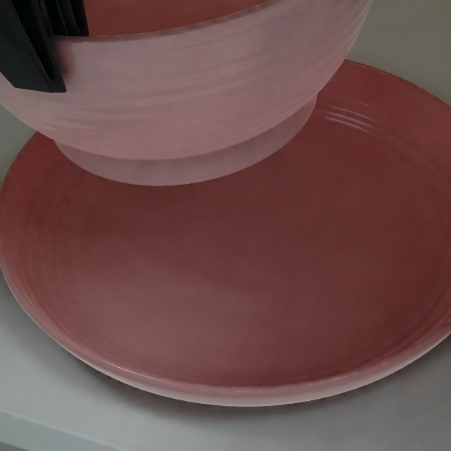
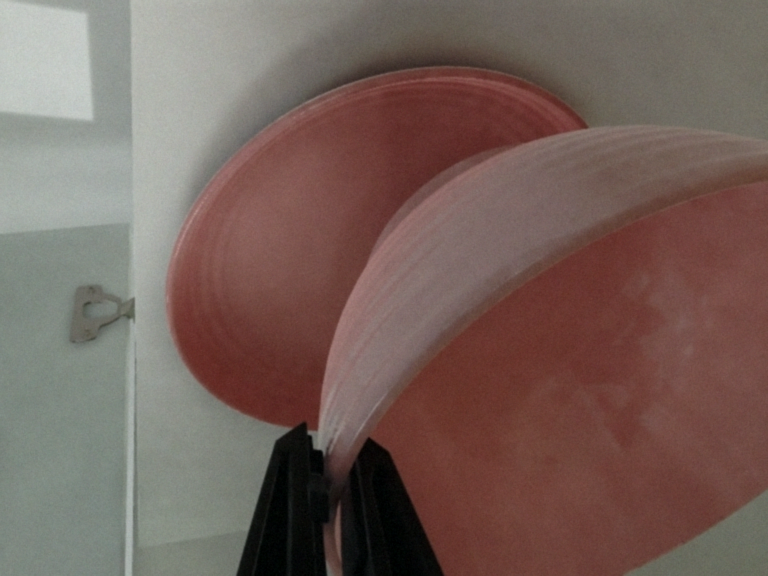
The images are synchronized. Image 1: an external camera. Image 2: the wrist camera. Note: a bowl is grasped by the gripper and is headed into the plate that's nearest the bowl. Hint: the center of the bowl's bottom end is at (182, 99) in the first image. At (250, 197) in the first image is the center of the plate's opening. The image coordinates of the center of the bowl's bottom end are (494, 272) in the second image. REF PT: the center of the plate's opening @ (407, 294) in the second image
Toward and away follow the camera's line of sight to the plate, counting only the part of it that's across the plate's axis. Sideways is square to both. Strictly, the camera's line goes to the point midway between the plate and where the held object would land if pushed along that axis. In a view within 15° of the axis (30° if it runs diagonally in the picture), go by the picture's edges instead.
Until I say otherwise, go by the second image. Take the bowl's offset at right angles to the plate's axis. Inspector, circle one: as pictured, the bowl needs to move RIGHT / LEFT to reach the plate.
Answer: Left

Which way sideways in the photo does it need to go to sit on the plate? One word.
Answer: left

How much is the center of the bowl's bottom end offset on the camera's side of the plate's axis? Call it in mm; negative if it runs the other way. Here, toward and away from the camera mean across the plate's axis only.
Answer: 13.6

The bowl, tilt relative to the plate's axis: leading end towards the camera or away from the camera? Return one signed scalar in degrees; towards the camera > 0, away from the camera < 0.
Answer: -5
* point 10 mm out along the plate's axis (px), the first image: (250, 174)
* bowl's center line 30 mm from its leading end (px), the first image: (169, 25)
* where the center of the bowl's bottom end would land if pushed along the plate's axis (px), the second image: (467, 232)
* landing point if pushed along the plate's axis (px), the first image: (186, 152)

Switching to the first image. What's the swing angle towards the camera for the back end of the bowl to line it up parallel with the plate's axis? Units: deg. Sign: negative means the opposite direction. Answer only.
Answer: 1

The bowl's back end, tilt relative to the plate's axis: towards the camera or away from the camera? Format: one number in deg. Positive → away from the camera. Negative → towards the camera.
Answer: 1
